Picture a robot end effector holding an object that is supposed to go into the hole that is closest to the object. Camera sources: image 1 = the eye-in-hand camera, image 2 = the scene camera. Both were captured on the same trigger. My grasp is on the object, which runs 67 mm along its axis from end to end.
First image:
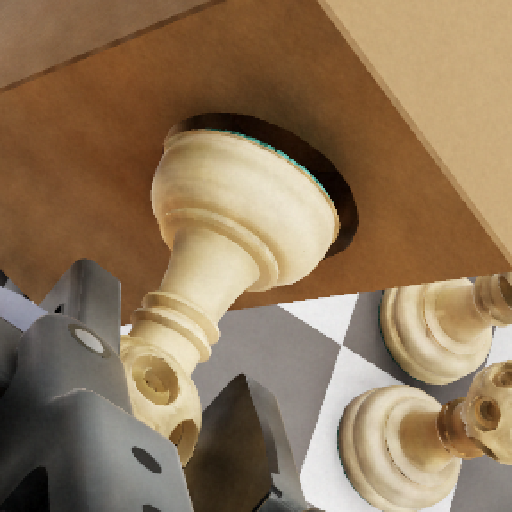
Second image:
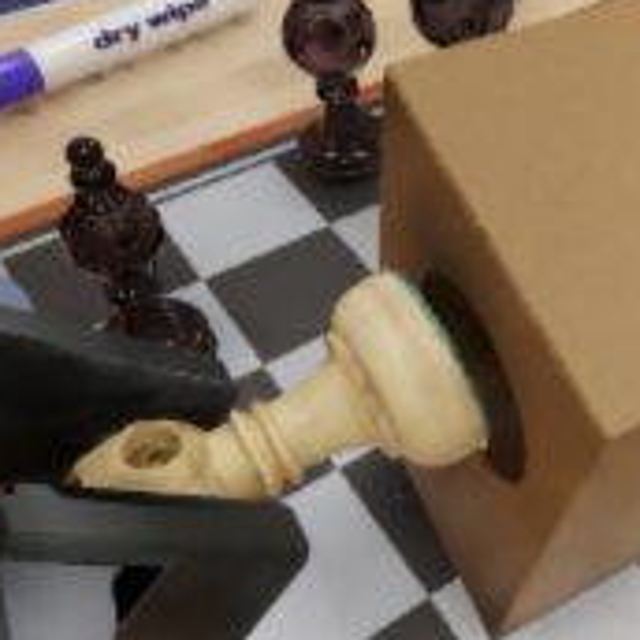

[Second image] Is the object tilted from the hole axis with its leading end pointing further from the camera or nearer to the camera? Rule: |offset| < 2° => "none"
nearer
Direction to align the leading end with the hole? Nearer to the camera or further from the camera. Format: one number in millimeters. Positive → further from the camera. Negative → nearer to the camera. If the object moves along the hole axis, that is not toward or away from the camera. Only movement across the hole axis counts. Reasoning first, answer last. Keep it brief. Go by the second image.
The second image: leading end at [439, 354], hole at [470, 377]
The first image: leading end at [252, 187], hole at [256, 192]
Let g be the gap along the axis, d the offset away from the second image's camera, and s the offset downward in the second image
s ≈ -4.8 mm
In the second image it looks 2.8 mm out along the axis: 0.96 g + 0.27 d = 2.8
In the first image it looks -0.9 mm across the axis (right is positive): -0.82 d + 0.57 s = -0.9
Solving: g = 3.5 mm, d = -2.2 mm
Answer: 2.2
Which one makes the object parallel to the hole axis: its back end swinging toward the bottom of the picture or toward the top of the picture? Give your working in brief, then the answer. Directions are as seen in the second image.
Leading end at [439, 354]
30 mm back along its center line: [242, 467]
If it were straight, that would be at [230, 442]
The difference has a component of 27.0 px toward the bottom of the picture
At about 7.67 px/mm, that's 27.0 / 7.67 = 3.5 mm
Its back end leans asin(3.5 / 30) = 7° that way, so its leading end points toward the top of the picture
Answer: up
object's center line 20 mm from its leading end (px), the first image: [193, 294]
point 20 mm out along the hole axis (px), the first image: [203, 287]
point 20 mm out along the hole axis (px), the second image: [340, 434]
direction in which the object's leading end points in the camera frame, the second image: [0.83, -0.45, 0.34]
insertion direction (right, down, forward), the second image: [0.86, -0.33, 0.40]
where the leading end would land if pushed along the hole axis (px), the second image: [462, 345]
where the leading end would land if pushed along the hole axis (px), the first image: [261, 171]
